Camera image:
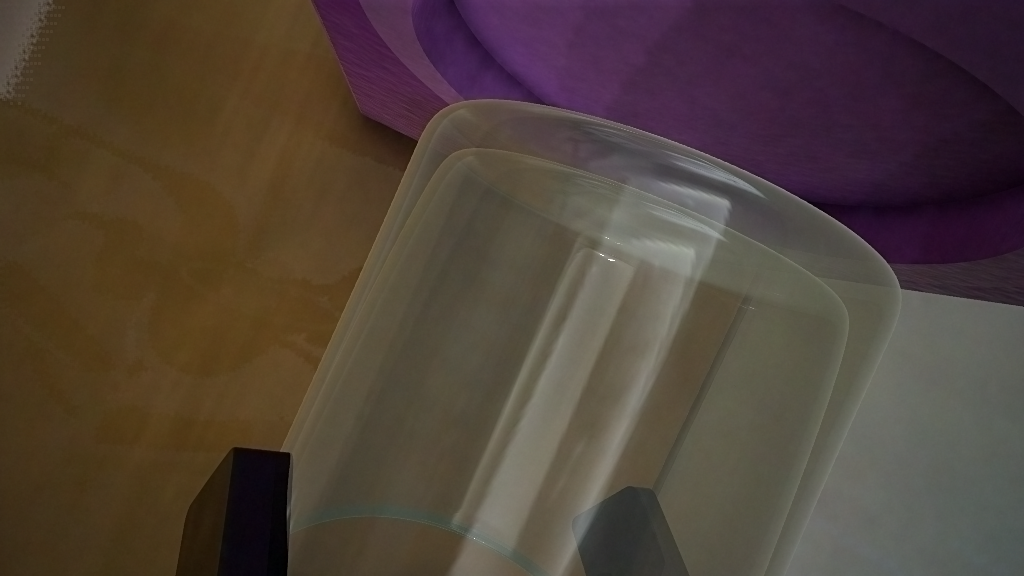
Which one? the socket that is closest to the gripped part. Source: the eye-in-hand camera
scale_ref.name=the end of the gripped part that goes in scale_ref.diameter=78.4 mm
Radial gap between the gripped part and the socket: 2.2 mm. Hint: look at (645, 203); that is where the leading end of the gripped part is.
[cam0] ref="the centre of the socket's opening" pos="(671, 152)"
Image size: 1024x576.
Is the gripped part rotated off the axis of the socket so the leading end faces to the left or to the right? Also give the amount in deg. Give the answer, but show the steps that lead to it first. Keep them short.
Leading end at (645, 203)
50 mm back along its center line: (531, 462)
If it were straight, that would be at (530, 461)
The difference has a component of 1.5 px to the right
At about 5.71 px/mm, that's 1.5 / 5.71 = 0.3 mm
Its rear end leans asin(0.3 / 50) = 0° that way
Answer: 0°

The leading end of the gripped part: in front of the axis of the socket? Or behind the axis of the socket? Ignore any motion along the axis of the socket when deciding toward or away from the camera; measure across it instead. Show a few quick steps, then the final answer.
Leading end at (645, 203), socket at (671, 152)
Gap along the axis ≈ 5.7 mm
Pushed straight in, it lands at (659, 172)
Its miss has a component of 22.7 px away from the viewer
Scale that way ≈ 1.86 px/mm
Offset = 22.7 / 1.86 = 12.2 mm
Answer: behind

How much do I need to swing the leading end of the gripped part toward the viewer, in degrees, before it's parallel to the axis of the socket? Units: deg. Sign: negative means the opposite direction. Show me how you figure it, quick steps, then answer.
If it were straight, the gripped part would be seen about 78° from end-on
It's seen about 78° from end-on
Its rear end leans 78 - 78 = 0°
Answer: 0

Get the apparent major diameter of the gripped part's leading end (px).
476 px

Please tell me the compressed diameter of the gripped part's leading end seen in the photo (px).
114 px

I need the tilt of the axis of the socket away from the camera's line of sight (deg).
72°

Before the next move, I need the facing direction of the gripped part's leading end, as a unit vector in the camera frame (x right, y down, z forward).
[0.40, -0.92, -0.04]

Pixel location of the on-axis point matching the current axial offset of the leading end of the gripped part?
(655, 188)
